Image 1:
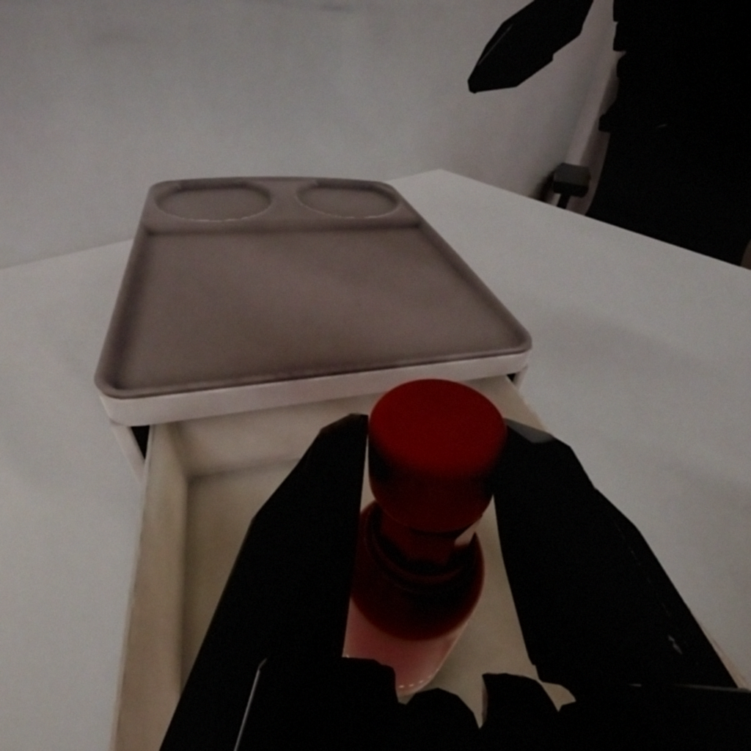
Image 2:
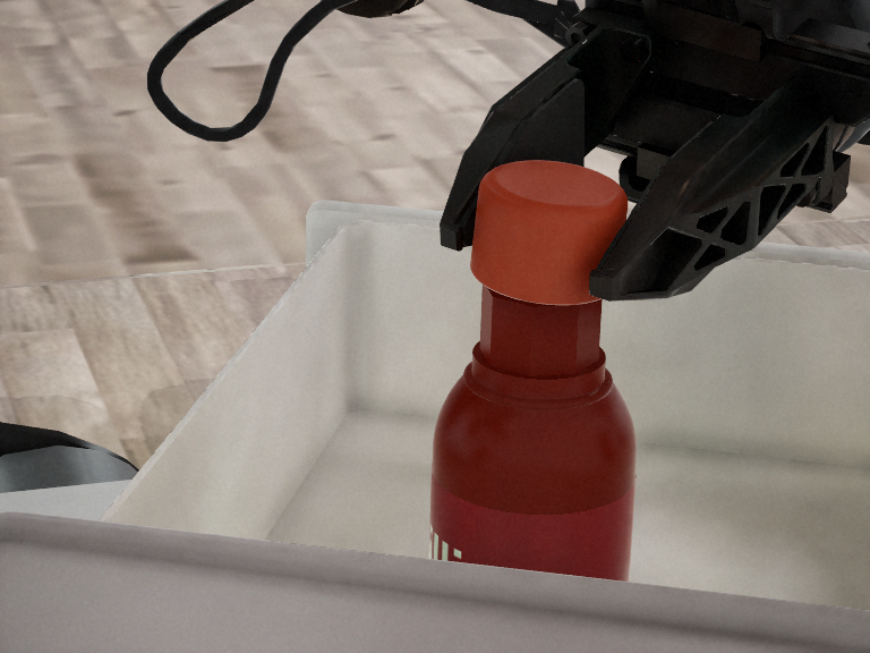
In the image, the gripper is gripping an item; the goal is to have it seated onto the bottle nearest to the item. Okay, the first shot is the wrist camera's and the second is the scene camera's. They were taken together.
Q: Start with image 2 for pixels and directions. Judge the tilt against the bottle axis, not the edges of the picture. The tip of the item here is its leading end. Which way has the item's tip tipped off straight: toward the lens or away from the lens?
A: Away from the lens, by 3°.

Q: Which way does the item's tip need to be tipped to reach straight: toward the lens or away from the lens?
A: Toward the lens, by 3°.

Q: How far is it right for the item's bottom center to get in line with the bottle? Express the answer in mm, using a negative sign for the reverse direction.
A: -0.3

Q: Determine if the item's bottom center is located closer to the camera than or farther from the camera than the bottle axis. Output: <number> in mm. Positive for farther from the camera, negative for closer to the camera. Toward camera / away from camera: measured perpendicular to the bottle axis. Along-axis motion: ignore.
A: -2.5

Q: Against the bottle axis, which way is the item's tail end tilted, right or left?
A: Right

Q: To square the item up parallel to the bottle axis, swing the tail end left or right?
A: Left

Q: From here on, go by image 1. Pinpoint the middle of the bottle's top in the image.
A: (434, 491)

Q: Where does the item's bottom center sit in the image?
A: (430, 476)

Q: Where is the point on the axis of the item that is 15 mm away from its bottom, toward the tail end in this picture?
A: (435, 435)

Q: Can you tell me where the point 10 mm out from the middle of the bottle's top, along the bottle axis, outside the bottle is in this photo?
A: (441, 467)

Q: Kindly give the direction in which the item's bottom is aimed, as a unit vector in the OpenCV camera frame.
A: [0.00, 0.77, 0.64]

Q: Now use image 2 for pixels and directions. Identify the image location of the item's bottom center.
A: (543, 275)

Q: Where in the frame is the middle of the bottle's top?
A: (541, 286)

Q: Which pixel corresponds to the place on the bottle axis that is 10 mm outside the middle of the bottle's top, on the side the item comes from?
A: (543, 240)

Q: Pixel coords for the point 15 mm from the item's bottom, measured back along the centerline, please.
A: (552, 207)

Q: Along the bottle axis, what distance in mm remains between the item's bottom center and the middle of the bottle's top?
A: 3.4 mm

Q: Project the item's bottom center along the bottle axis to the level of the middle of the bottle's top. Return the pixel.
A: (542, 290)

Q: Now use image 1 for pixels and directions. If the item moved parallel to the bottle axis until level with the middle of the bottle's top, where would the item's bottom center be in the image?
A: (427, 484)

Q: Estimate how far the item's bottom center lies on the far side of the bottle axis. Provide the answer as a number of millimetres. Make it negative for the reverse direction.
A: 1.5

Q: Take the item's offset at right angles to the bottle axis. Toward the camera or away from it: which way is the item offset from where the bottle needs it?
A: Away
